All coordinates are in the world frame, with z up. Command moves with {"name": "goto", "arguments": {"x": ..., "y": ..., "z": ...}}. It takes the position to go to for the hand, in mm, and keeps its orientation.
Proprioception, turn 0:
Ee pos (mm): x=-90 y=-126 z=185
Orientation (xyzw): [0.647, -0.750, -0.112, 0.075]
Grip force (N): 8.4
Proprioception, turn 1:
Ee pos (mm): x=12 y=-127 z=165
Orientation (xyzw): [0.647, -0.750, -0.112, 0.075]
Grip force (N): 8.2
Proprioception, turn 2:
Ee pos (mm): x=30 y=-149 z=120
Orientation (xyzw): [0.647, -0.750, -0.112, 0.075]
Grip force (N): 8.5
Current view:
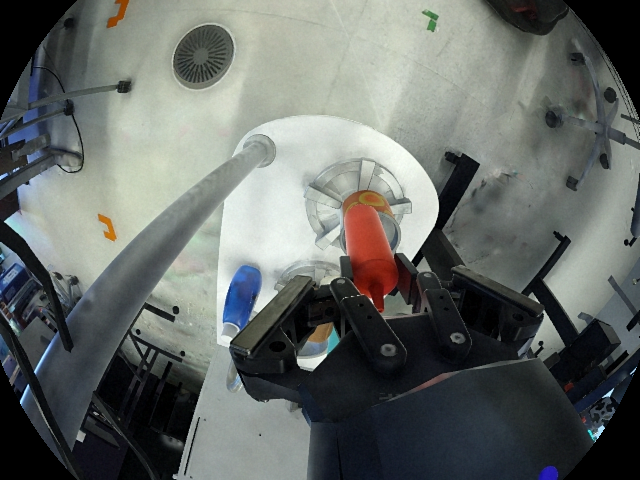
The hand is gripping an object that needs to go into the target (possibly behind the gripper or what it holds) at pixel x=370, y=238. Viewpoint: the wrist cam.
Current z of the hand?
120
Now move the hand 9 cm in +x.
{"name": "goto", "arguments": {"x": 120, "y": -149, "z": 120}}
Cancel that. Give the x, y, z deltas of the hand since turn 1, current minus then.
x=18 y=-22 z=-45
